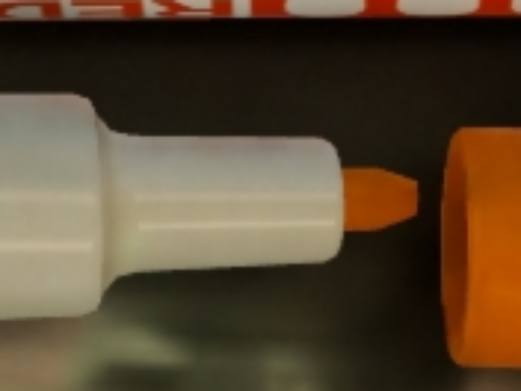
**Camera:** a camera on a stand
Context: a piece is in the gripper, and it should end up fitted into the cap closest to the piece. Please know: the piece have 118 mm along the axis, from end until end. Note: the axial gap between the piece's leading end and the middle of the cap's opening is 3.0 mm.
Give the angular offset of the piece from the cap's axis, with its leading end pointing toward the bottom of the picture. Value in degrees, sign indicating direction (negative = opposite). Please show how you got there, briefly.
Leading end at (415, 197)
20 mm back along its center line: (151, 206)
If it were straight, that would be at (149, 195)
The difference has a component of 11.9 px toward the bottom of the picture
At about 13.12 px/mm, that's 11.9 / 13.12 = 0.9 mm
Its rear end leans asin(0.9 / 20) = 3° that way, so its leading end points toward the top of the picture
Answer: -3
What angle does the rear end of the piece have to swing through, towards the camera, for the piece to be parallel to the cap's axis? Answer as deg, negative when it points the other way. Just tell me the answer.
-9
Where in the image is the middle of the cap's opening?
(454, 246)
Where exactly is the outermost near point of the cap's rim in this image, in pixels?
(467, 248)
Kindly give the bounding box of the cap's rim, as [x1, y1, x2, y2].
[443, 155, 467, 338]
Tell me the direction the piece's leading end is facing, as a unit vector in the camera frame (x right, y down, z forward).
[1.00, -0.03, 0.02]
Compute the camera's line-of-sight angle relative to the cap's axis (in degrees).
83
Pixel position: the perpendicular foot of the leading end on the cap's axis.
(414, 246)
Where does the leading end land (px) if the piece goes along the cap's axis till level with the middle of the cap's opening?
(455, 198)
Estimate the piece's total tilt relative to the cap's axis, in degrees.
9
